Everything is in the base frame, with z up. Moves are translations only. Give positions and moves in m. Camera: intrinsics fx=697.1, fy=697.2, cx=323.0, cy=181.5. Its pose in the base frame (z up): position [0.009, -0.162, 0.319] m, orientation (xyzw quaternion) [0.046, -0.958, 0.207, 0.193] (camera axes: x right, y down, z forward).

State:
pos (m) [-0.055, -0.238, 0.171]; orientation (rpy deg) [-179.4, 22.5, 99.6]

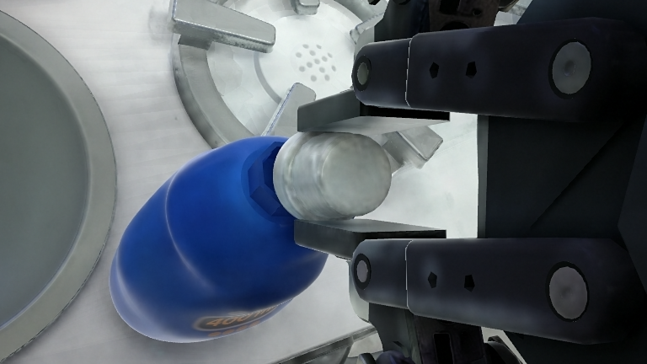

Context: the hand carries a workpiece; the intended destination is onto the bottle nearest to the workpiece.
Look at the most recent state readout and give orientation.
[-179.4, 22.5, 99.6]
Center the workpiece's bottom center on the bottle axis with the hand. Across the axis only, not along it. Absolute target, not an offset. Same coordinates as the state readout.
[-0.050, -0.240, 0.171]
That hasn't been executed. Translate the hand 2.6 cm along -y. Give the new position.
[-0.055, -0.264, 0.171]
